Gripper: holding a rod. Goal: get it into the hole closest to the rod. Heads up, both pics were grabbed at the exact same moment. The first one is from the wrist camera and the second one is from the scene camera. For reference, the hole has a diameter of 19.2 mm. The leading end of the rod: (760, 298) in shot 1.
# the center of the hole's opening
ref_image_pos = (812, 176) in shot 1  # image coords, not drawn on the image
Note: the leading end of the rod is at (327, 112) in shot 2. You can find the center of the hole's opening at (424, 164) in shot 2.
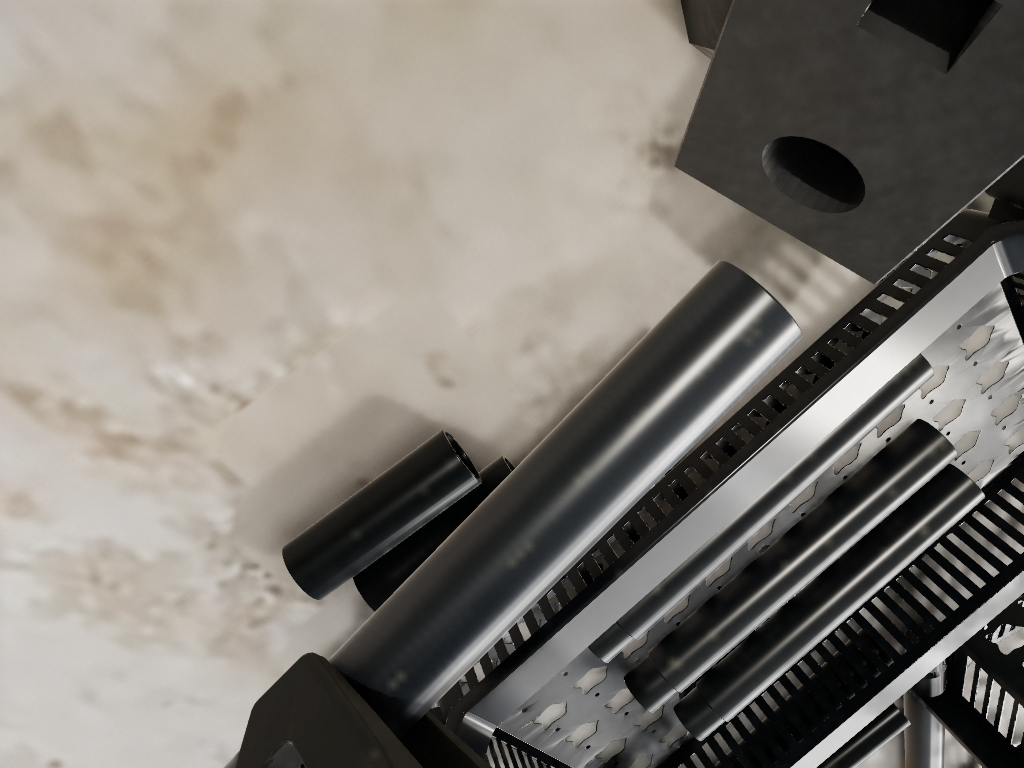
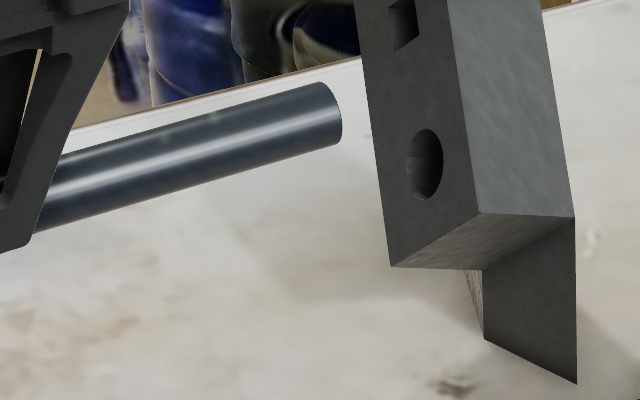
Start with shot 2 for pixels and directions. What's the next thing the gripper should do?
Swing the rod's rear end 18 degrees up in the image and 5 degrees closer to the camera, pivoting on its leading end. Move the rod 12 mm down in the image and 1 mm closer to the camera. Then guide it straight in.
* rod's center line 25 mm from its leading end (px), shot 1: (645, 413)
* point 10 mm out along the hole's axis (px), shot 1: (783, 219)
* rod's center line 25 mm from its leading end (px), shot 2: (242, 137)
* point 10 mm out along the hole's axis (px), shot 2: (392, 162)
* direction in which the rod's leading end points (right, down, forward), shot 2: [0.88, -0.27, 0.39]
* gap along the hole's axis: 30 mm
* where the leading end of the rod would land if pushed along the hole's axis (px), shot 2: (424, 119)
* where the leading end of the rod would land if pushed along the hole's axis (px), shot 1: (854, 151)

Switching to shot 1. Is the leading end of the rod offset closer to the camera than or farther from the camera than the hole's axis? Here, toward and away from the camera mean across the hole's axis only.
closer

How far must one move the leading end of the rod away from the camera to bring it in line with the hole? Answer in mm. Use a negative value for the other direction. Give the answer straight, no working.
+12
